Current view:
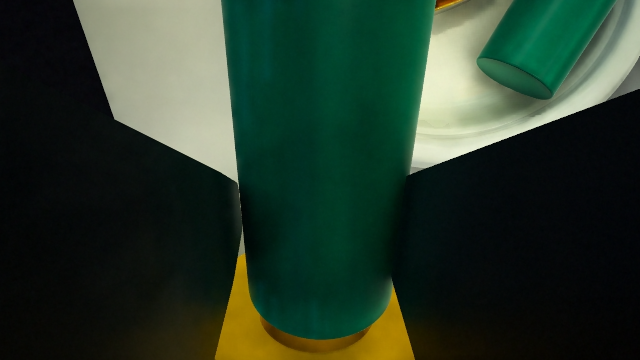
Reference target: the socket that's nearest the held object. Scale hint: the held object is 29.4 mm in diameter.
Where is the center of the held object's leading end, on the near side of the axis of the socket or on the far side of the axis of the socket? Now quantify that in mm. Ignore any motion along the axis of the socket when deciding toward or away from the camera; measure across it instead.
near side, 20.9 mm
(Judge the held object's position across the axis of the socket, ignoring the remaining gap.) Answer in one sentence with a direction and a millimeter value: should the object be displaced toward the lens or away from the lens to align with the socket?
It should be displaced 20.9 mm away from the lens.
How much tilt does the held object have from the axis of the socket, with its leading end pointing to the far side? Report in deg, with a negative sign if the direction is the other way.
5
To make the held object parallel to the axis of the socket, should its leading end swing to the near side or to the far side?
near side
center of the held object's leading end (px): (320, 281)
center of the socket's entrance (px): (316, 305)
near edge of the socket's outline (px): (315, 353)
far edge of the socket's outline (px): (317, 269)
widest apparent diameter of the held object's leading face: 143 px
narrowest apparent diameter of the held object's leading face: 104 px
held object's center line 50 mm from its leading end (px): (327, 30)
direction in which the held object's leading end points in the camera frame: [-0.02, 0.85, 0.52]
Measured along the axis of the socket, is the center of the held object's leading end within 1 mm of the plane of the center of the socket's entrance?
no
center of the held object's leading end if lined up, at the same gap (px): (318, 226)
